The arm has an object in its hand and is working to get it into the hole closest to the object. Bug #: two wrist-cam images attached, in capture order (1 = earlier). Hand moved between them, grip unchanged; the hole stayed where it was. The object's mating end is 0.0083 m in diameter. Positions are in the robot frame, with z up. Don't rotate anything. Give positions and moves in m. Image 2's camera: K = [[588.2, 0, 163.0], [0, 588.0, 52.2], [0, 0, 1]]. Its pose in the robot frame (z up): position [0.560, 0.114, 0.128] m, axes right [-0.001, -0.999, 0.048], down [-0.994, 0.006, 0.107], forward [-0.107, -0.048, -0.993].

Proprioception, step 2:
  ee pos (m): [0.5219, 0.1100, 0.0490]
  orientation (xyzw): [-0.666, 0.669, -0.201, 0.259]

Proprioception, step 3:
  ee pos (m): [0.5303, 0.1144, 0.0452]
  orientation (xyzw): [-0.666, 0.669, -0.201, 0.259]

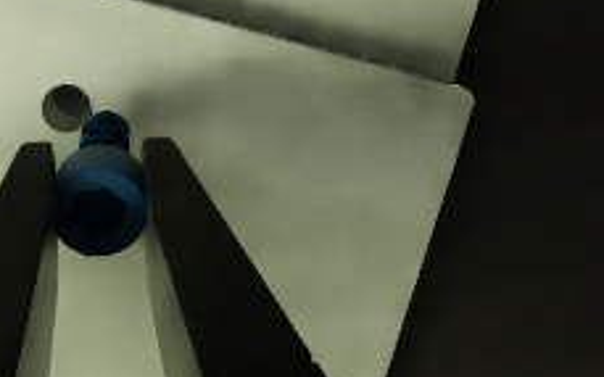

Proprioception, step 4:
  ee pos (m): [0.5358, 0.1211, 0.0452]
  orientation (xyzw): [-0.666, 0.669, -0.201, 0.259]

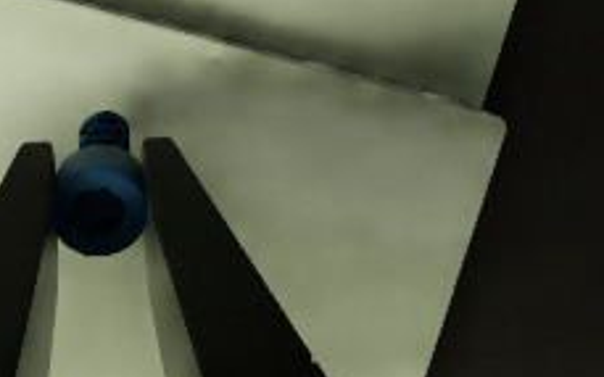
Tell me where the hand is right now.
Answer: [0.5358, 0.1211, 0.0452]
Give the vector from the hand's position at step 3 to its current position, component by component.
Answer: [0.0055, 0.0067, 0.0000]
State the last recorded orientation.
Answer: [-0.666, 0.669, -0.201, 0.259]
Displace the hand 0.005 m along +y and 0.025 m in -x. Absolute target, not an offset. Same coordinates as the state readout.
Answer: [0.5108, 0.1261, 0.0452]
